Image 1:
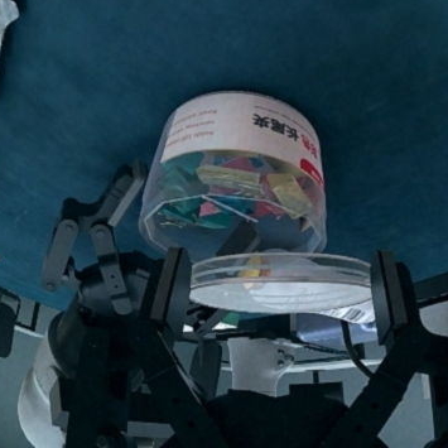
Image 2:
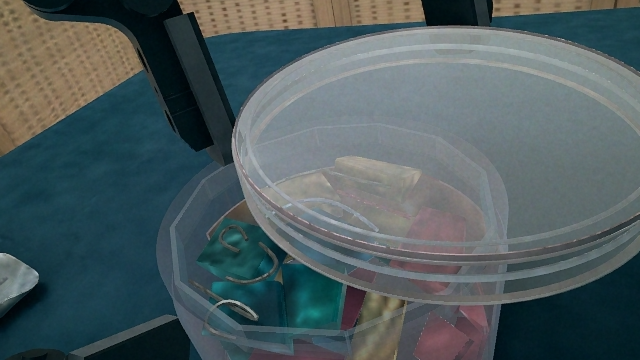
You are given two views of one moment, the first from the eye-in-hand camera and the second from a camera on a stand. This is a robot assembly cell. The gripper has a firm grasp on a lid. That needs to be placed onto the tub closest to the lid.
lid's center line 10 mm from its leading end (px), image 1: (281,297)
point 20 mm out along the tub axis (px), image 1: (229,277)
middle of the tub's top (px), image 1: (231,240)
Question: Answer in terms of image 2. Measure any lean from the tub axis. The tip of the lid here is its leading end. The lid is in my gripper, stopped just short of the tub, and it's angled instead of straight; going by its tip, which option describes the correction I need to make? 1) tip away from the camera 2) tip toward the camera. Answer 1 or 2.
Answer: 2
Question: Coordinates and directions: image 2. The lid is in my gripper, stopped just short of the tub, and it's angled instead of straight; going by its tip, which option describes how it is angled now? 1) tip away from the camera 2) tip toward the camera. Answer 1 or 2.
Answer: 1
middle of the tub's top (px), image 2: (325,199)
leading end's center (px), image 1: (281,279)
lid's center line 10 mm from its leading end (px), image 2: (434,108)
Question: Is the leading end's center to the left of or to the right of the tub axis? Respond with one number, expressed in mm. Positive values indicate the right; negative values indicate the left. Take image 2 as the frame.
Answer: 30.3
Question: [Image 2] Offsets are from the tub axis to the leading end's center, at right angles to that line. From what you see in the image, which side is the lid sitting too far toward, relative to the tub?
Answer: The right
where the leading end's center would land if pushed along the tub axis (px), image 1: (281,253)
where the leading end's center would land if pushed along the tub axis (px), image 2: (433,189)
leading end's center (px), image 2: (432,142)
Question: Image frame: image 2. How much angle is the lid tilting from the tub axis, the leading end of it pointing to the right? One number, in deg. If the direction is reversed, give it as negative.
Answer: -3
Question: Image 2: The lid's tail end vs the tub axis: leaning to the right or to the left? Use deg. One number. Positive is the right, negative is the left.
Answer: 3
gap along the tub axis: 15.0 mm
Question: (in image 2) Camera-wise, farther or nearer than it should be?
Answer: Nearer
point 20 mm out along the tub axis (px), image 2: (314,138)
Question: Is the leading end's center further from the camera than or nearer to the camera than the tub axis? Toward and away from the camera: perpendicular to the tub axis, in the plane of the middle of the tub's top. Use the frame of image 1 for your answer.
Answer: further
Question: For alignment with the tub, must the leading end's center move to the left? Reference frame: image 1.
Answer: yes
